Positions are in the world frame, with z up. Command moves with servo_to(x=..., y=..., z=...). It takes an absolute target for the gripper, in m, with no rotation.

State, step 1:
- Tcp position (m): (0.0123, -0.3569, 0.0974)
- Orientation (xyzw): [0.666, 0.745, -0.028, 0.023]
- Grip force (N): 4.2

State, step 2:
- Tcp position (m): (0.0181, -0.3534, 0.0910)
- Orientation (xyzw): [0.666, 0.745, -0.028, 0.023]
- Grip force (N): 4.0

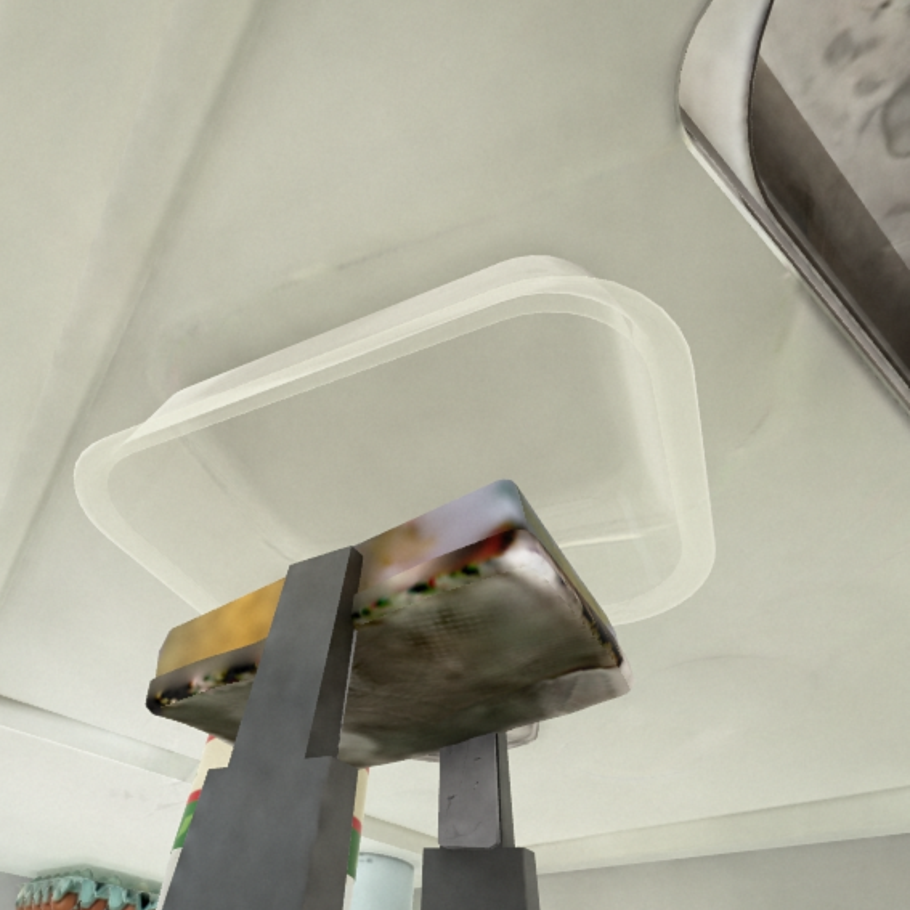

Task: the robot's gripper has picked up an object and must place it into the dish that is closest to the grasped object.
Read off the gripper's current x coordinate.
0.0181 m
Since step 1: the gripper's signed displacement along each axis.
(0.0058, 0.0035, -0.0064)
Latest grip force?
4.0 N
